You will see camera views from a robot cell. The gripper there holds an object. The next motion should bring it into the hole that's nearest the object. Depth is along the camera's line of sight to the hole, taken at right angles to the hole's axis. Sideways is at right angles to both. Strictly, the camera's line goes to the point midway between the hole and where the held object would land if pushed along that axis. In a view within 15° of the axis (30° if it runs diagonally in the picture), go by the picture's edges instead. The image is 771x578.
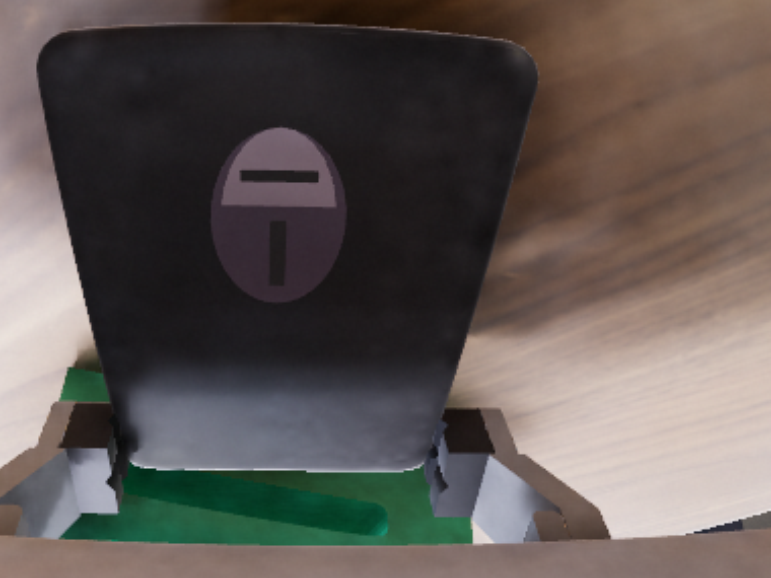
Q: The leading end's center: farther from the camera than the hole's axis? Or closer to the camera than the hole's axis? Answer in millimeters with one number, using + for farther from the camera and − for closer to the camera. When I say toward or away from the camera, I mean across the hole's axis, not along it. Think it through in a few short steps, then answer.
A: Leading end at [277, 465], hole at [254, 499]
Gap along the axis ≈ 21.6 mm
Pushed straight in, it lands at [254, 505]
Its miss has a component of 5.0 px closer to the camera
Scale that way ≈ 3.53 px/mm
Offset = 5.0 / 3.53 = 1.4 mm
=> -1.4

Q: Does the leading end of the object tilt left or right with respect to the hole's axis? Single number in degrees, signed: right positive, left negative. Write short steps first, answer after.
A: Leading end at [277, 465]
50 mm back along its center line: [280, 304]
If it were straight, that would be at [356, 329]
The difference has a component of 78.3 px left
At about 5.95 px/mm, that's 78.3 / 5.95 = 13.2 mm
Its rear end leans asin(13.2 / 50) = 15° that way, so its leading end points right
=> +15

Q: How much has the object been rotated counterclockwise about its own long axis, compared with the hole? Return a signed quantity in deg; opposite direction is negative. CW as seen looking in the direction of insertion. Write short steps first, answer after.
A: Across its leading end, its midline runs from [138, 463] to [415, 466]
Matched to the hole, that would run from [139, 458] to [416, 471]
So it's rolled about 3° counterclockwise
=> +3
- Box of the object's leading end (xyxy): [137, 456, 416, 473]
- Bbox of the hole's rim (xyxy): [110, 458, 388, 536]
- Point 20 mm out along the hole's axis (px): [275, 462]
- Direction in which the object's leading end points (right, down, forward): [-0.05, 0.61, 0.79]
